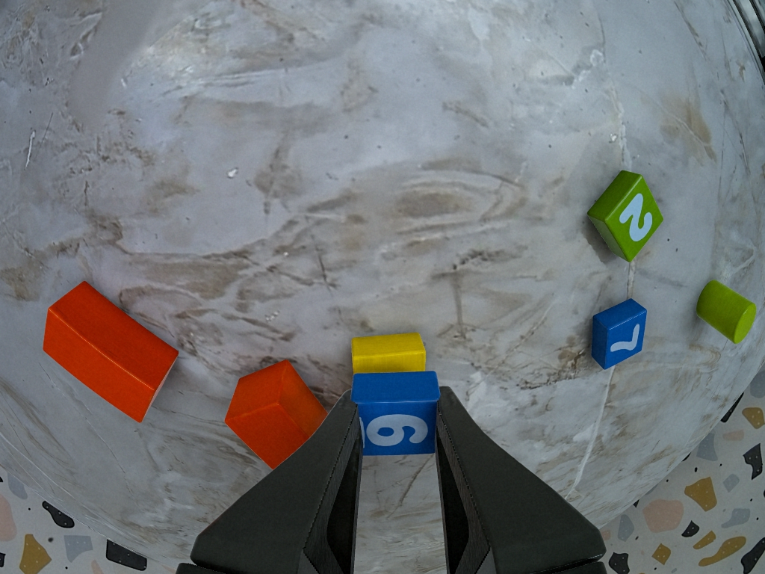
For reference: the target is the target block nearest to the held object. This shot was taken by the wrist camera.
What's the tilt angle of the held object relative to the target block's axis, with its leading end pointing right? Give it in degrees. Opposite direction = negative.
+6
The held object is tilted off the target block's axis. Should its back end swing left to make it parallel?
No
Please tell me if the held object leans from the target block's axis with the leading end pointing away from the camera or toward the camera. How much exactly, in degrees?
0°
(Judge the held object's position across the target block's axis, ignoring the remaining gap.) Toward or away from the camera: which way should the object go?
Away from the camera
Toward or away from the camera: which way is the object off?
Toward the camera
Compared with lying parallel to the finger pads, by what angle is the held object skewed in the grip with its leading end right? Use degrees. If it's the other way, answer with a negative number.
-1
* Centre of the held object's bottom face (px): (395, 400)
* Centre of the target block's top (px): (390, 383)
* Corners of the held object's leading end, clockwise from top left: (352, 371), (436, 368), (432, 424), (359, 426)
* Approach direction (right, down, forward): [-0.10, -0.41, 0.90]
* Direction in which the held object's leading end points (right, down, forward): [0.01, -0.44, 0.90]
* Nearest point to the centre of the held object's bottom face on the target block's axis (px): (395, 411)
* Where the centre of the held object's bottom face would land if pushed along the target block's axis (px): (390, 371)
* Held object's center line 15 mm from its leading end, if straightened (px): (401, 431)
